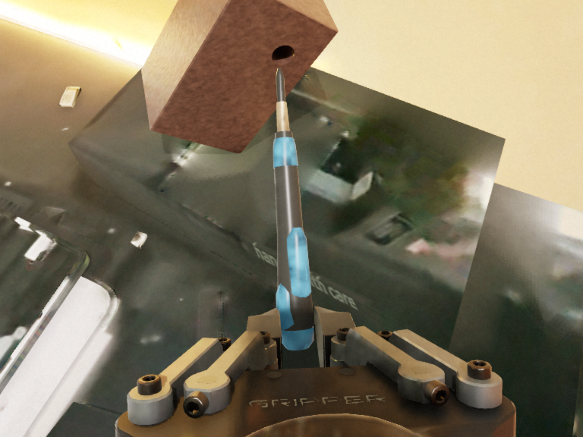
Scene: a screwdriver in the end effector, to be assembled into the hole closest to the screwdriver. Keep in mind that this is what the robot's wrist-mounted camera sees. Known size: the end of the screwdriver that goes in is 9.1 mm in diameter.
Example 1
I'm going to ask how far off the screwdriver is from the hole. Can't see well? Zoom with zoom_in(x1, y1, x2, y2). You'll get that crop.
zoom_in(190, 0, 370, 180)
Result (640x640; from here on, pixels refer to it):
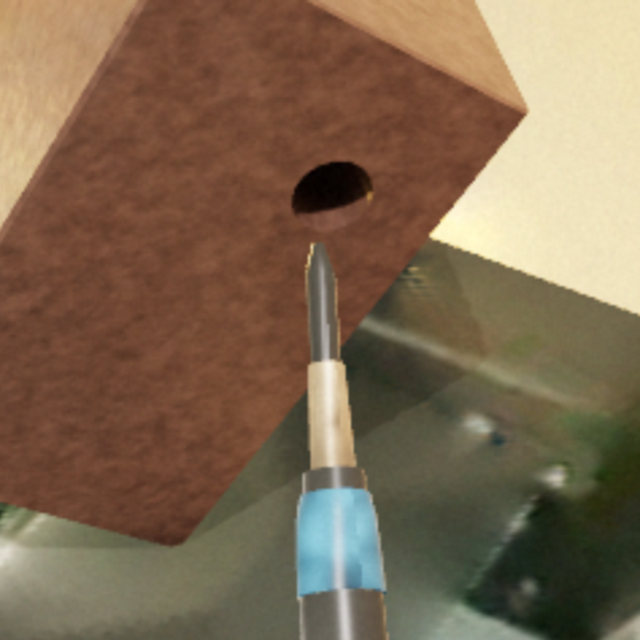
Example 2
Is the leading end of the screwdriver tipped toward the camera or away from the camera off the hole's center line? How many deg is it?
toward, 27 degrees
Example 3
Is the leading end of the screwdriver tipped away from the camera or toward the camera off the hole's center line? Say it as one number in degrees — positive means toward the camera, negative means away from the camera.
27
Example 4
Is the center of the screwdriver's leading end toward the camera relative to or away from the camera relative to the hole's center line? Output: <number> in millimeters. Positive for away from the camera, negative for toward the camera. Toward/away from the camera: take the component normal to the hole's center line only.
-8
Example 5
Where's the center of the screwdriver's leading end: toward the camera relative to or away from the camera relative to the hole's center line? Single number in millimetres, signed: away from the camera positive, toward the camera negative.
-8
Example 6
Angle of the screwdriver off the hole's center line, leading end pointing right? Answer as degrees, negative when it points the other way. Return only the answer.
16
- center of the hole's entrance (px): (332, 196)
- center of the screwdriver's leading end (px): (318, 244)
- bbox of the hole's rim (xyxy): [292, 161, 372, 230]
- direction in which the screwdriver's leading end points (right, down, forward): [-0.07, -1.00, 0.05]
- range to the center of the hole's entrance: 25.6 cm
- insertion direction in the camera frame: [-0.25, -0.82, 0.52]
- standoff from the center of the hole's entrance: 16 mm
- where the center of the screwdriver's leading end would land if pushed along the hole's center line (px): (289, 165)
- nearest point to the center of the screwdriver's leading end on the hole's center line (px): (362, 274)
